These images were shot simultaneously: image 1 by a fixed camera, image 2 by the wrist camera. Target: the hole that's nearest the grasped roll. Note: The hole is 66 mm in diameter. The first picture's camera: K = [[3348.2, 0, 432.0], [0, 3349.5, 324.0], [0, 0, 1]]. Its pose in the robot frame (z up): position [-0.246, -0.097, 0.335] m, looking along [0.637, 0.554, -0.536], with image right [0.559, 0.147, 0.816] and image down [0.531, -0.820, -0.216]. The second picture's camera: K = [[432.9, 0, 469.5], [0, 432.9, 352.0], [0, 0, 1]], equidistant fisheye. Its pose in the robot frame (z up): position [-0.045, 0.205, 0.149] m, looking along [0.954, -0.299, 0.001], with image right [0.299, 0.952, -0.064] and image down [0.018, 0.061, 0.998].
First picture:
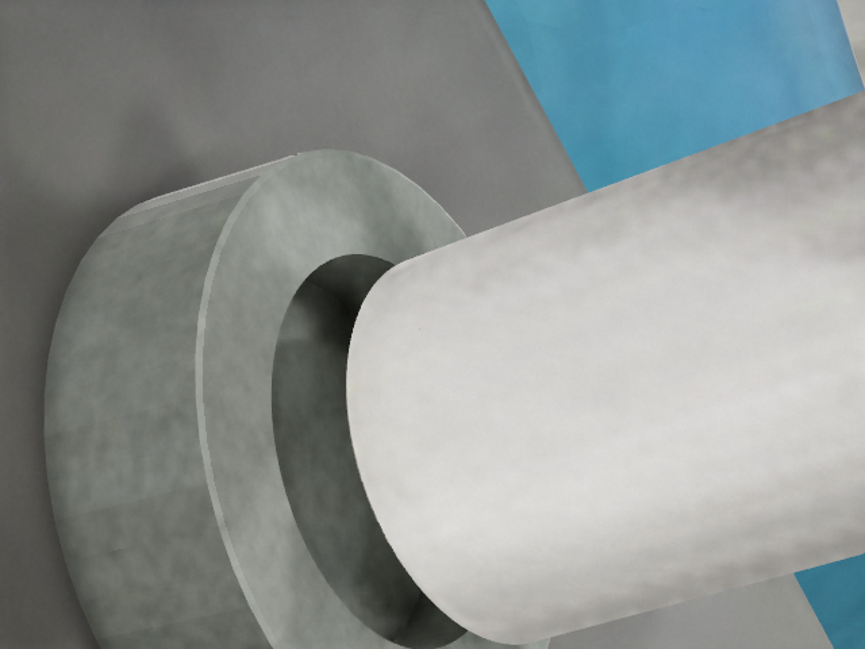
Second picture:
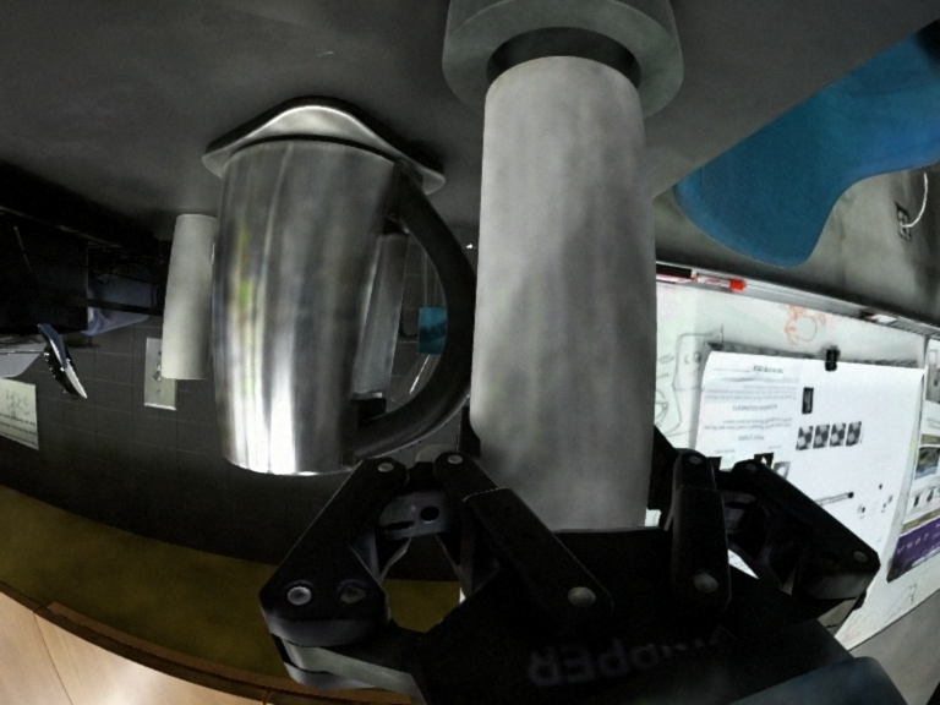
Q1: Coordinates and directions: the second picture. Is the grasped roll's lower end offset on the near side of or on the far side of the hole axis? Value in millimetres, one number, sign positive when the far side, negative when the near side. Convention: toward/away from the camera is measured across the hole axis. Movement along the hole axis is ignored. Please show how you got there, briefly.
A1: The second picture: leading end at (562, 106), hole at (563, 77)
The first picture: leading end at (471, 450), hole at (394, 450)
Let g be the gap along the axis, d the offset away from the second picture's camera, and s the offset to the right in the second picture
s ≈ -0.6 mm
In the second picture it looks 12.7 mm out along the axis: 0.8 g + 0.6 d = 12.7
In the first picture it looks 2.9 mm across the axis (down is positive): 0.7 d - 0.71 s = 2.9
Solving: g = 13.2 mm, d = 3.5 mm
Answer: 3.5
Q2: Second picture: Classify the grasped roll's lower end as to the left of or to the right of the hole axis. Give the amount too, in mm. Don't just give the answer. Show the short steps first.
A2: Leading end at (562, 106), hole at (563, 77)
Gap along the axis ≈ 13.3 mm
Pushed straight in, it lands at (562, 81)
Its miss has a component of 1.5 px left
Scale that way ≈ 2.34 px/mm
Offset = 1.5 / 2.34 = 0.6 mm
Answer: left, 0.6 mm
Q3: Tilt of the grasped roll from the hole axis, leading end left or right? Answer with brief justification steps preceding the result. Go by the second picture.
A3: Leading end at (562, 106)
50 mm back along its center line: (566, 211)
If it were straight, that would be at (562, 215)
The difference has a component of 3.7 px right
At about 2.62 px/mm, that's 3.7 / 2.62 = 1.4 mm
Its back end leans asin(1.4 / 50) = 2° that way, so its leading end points left
Answer: left
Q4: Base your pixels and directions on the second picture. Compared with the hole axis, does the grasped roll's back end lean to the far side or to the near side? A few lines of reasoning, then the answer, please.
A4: Leading end at (562, 106)
50 mm back along its center line: (566, 211)
If it were straight, that would be at (562, 215)
The difference has a component of 3.1 px to the near side
At about 0.84 px/mm, that's 3.1 / 0.84 = 3.7 mm
Its back end leans asin(3.7 / 50) = 4° that way, so its leading end points to the far side
Answer: near side
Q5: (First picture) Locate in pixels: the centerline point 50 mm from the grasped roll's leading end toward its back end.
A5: (727, 365)
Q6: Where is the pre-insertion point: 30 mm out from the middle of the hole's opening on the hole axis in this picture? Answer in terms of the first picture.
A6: (547, 413)
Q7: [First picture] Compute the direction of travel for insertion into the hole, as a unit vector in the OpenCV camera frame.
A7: [-0.82, 0.22, 0.54]
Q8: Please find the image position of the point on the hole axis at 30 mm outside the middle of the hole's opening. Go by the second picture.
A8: (564, 135)
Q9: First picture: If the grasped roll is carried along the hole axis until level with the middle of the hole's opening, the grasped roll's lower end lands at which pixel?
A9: (405, 466)
